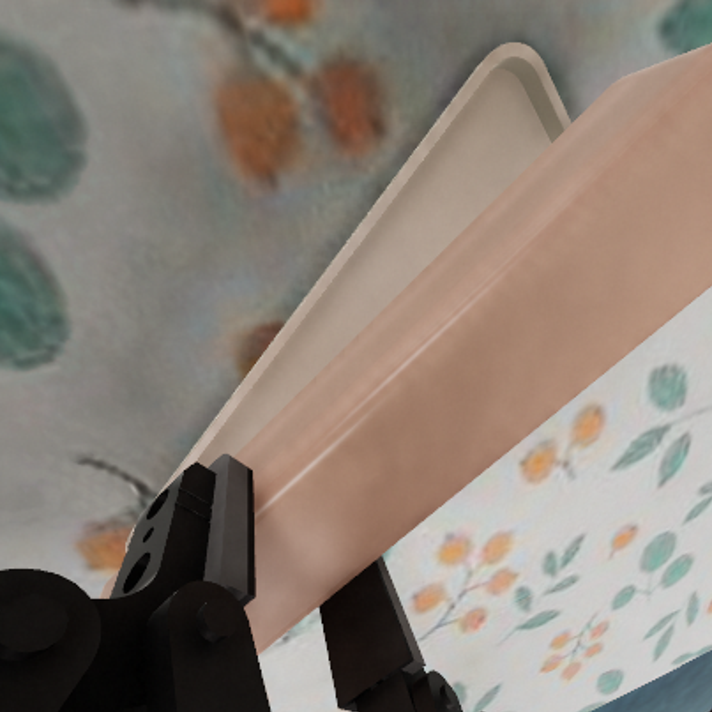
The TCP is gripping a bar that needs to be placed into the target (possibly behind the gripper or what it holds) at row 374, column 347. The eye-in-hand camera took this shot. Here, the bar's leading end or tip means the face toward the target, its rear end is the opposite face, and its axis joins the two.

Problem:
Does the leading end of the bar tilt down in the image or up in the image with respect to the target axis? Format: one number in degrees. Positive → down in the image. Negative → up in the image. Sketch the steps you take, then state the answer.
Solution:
Leading end at [366, 428]
20 mm back along its center line: [389, 467]
If it were straight, that would be at [392, 458]
The difference has a component of 9.0 px down in the image
At about 3.77 px/mm, that's 9.0 / 3.77 = 2.4 mm
Its rear end leans asin(2.4 / 20) = 7° that way, so its leading end points up in the image
So: -7
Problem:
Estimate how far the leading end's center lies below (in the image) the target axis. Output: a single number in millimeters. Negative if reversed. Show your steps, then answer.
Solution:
Leading end at [366, 428], target at [347, 374]
Gap along the axis ≈ 24.4 mm
Pushed straight in, it lands at [343, 402]
Its miss has a component of 28.5 px down in the image
Scale that way ≈ 2.91 px/mm
Offset = 28.5 / 2.91 = 9.8 mm
So: 9.8
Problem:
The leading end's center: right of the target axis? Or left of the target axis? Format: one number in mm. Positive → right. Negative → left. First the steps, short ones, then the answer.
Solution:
Leading end at [366, 428], target at [347, 374]
Gap along the axis ≈ 24.4 mm
Pushed straight in, it lands at [343, 402]
Its miss has a component of 4.1 px left
Scale that way ≈ 2.88 px/mm
Offset = 4.1 / 2.88 = 1.4 mm
So: -1.4
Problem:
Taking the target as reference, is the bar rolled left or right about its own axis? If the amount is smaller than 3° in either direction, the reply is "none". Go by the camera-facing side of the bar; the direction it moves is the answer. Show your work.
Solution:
Across its leading end, its midline runs from [153, 622] to [669, 151]
Matched to the target, that would run from [179, 629] to [660, 110]
So it's rolled about 6° right
So: right
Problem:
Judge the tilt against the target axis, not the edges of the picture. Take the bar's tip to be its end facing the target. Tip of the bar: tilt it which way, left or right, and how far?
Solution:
2° to the left
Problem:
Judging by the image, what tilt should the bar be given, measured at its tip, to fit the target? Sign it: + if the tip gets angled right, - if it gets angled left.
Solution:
-2°
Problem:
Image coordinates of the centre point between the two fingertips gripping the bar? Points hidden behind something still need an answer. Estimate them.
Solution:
[289, 542]
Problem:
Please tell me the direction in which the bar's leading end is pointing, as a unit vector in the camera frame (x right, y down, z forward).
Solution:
[-0.26, -0.52, 0.81]
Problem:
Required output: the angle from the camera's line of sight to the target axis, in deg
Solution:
20
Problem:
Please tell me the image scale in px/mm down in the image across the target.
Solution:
3.0
